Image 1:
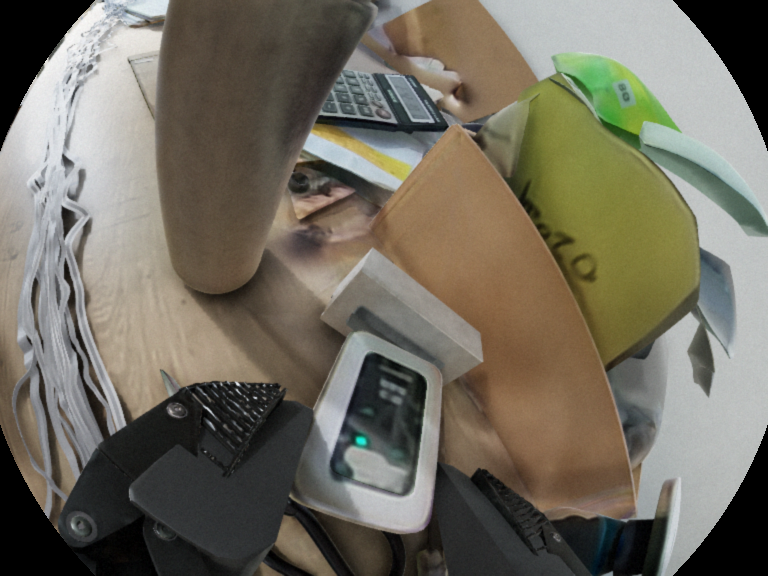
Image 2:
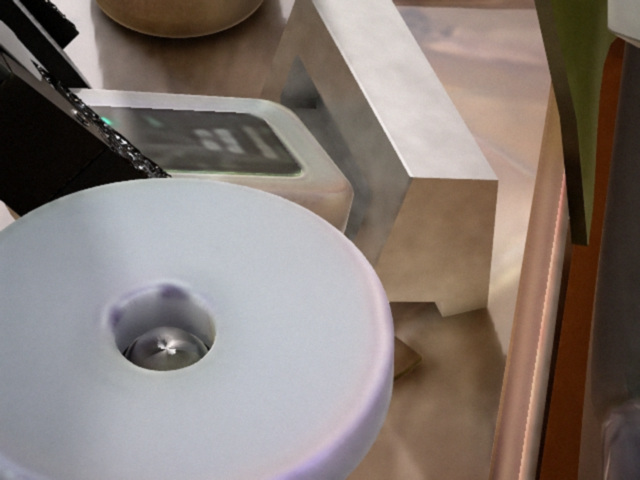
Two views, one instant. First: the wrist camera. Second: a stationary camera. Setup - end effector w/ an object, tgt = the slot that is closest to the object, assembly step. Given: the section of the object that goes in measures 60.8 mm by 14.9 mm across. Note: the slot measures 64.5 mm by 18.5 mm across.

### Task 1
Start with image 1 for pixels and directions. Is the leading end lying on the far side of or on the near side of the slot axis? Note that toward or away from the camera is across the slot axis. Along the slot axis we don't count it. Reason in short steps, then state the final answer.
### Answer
Image 1: leading end at (395, 353), slot at (396, 345)
Image 2: leading end at (320, 168), slot at (323, 146)
Let g be the gap along the axis, d the offset away from image 1's camera, and s the offset to the right in image 1
s ≈ 0.0 mm
In image 1 it looks 4.9 mm out along the axis: 0.7 g + 0.71 d = 4.9
In image 2 it looks 6.3 mm across the axis (down is positive): 0.99 d + 0.13 s = 6.3
Solving: g = 0.5 mm, d = 6.4 mm
Answer: Far side

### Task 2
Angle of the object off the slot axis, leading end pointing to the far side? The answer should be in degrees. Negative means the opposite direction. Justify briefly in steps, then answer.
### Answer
If it were straight, the object would be seen about 46° from end-on
It's seen about 46° from end-on
Its tail end leans 46 - 46 = 0°
Answer: 0

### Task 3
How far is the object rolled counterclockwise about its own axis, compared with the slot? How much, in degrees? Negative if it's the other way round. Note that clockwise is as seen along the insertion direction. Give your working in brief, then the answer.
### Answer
Across its leading end, its midline runs from (356, 334) to (431, 370)
Matched to the slot, that would run from (360, 329) to (426, 374)
So it's rolled about 11° counterclockwise
Answer: 11
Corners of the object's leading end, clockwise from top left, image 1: (361, 326), (437, 364), (424, 376), (352, 341)
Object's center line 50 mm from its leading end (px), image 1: (377, 426)
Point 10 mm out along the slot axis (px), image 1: (394, 357)
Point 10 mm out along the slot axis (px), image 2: (291, 145)
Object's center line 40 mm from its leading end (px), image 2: (189, 163)
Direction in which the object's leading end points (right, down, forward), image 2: [0.90, 0.02, 0.44]
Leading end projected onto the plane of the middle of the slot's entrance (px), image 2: (321, 168)
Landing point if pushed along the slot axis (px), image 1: (395, 352)

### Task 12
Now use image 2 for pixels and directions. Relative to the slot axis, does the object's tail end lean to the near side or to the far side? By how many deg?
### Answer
0 degrees

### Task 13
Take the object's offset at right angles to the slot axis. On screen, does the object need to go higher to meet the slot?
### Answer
Yes

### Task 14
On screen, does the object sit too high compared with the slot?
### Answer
No

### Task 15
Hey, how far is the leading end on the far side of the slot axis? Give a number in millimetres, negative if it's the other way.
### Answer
0.8
